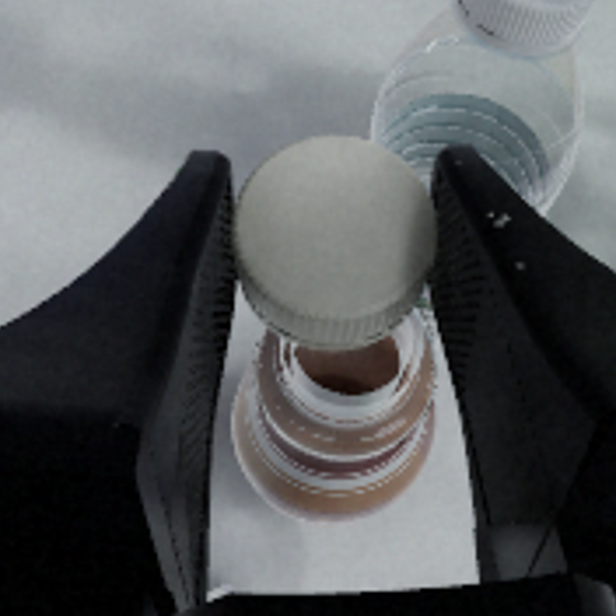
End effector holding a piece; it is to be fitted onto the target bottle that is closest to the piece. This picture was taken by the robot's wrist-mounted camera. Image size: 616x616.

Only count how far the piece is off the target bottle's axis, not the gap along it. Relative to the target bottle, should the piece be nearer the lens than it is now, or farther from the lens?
Nearer
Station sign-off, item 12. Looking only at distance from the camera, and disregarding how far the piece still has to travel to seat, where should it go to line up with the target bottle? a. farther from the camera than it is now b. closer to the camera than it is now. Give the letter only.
b
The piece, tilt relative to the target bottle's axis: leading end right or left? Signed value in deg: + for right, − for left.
0
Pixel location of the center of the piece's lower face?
(332, 259)
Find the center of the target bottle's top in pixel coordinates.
(352, 336)
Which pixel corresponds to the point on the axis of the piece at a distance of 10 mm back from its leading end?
(333, 236)
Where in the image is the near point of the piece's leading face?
(318, 350)
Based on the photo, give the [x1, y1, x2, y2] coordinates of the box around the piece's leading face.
[236, 176, 426, 351]
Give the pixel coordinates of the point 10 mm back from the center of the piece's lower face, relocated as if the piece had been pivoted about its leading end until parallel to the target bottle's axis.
(334, 236)
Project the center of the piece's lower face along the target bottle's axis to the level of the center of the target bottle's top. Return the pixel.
(330, 281)
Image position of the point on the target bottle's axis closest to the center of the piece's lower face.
(356, 318)
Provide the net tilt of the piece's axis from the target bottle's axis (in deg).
0
